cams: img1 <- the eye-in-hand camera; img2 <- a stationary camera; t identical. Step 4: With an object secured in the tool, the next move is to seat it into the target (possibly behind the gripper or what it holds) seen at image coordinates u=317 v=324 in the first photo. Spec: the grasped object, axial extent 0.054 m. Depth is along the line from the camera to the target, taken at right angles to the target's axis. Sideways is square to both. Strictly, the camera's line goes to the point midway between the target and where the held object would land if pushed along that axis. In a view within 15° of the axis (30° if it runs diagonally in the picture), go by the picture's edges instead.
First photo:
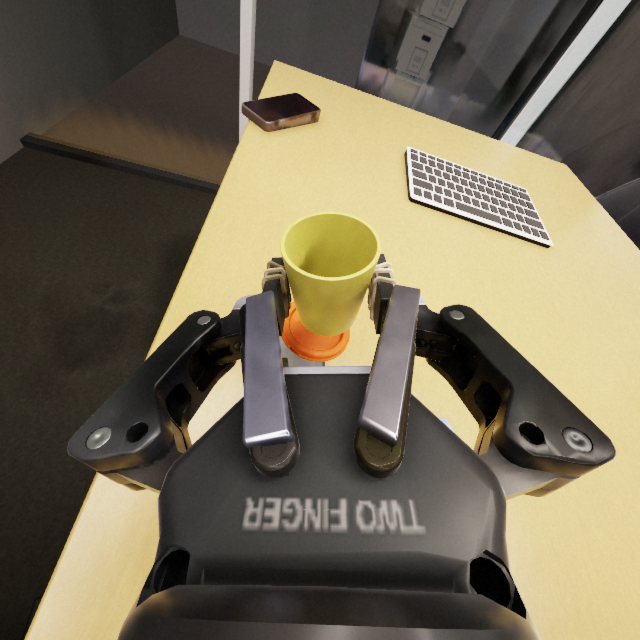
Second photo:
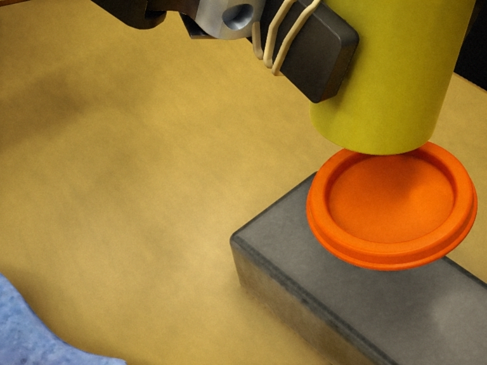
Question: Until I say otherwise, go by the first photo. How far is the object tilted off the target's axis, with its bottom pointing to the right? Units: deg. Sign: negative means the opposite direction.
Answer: 14

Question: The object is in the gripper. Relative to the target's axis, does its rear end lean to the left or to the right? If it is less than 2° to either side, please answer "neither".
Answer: left

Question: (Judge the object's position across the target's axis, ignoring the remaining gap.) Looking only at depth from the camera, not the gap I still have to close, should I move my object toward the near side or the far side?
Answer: Toward the far side.

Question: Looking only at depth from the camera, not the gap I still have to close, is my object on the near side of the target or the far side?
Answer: It's on the near side.

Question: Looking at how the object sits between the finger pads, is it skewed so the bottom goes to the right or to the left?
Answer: left
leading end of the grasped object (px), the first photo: (327, 311)
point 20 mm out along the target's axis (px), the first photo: (325, 308)
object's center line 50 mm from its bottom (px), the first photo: (330, 248)
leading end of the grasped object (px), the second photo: (371, 119)
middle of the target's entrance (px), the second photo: (389, 191)
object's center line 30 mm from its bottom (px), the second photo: (386, 26)
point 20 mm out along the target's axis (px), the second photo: (386, 144)
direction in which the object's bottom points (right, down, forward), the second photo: [-0.05, 0.79, 0.61]
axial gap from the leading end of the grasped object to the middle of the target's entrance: 26.0 mm
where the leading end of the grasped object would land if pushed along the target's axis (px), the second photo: (375, 181)
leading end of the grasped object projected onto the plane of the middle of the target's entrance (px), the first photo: (316, 331)

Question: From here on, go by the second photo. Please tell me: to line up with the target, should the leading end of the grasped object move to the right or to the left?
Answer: right

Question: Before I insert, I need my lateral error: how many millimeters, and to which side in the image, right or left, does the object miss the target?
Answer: 3.9 mm, left

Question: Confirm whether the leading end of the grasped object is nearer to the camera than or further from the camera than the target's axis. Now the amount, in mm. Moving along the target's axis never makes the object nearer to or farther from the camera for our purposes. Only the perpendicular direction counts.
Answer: further, 4.5 mm
